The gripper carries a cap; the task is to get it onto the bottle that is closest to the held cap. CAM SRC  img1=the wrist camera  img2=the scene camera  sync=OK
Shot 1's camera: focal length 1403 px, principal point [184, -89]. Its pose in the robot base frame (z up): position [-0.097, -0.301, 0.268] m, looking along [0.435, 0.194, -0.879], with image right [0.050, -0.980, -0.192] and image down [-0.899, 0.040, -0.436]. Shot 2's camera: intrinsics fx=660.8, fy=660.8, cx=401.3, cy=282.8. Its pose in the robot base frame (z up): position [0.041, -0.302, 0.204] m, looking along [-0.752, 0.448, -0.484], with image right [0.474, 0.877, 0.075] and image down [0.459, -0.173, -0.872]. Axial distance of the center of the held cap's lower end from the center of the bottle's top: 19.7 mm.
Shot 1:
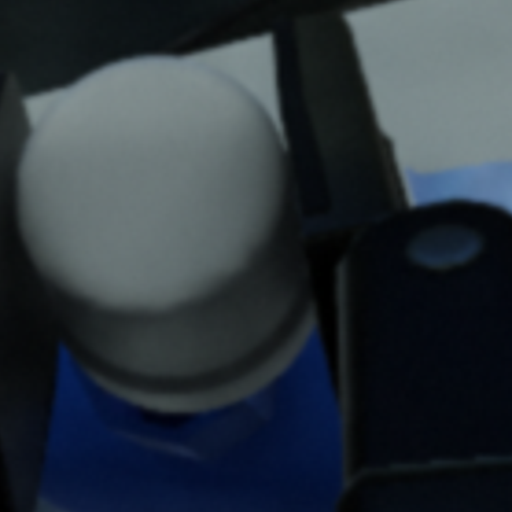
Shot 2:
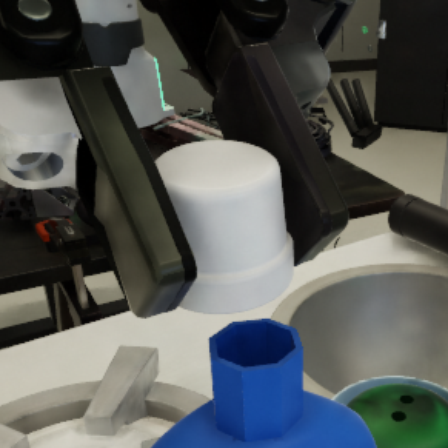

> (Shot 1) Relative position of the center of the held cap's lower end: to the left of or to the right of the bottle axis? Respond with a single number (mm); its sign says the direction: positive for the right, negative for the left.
6

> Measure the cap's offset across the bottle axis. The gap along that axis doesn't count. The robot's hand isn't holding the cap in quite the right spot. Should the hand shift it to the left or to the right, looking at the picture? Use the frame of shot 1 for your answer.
It should shift it to the left.
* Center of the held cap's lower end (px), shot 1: [186, 268]

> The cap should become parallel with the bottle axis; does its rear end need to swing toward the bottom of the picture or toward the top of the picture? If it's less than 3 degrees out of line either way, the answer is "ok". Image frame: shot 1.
Down

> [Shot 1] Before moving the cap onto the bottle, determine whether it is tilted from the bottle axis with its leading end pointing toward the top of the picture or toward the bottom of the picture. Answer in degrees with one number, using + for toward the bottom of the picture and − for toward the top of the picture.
6
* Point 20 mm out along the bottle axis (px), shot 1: [118, 305]
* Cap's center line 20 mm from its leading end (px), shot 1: [153, 189]
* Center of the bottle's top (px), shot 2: [255, 343]
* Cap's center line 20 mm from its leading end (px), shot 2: [217, 179]
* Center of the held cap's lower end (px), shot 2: [226, 273]
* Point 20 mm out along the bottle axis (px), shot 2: [252, 259]
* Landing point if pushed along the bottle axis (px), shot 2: [231, 358]
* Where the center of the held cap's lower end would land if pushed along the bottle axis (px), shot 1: [223, 309]
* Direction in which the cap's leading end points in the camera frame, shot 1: [0.13, 0.53, 0.84]

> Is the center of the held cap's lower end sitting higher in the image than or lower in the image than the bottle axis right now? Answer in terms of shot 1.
Higher

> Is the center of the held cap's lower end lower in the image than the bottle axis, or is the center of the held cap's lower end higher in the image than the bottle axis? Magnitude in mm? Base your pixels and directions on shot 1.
Higher, 3 mm
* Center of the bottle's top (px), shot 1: [163, 341]

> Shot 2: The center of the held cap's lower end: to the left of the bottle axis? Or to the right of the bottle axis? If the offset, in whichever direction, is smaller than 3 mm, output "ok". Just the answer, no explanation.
Left

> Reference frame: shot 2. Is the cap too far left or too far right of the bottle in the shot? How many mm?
Left, 5 mm
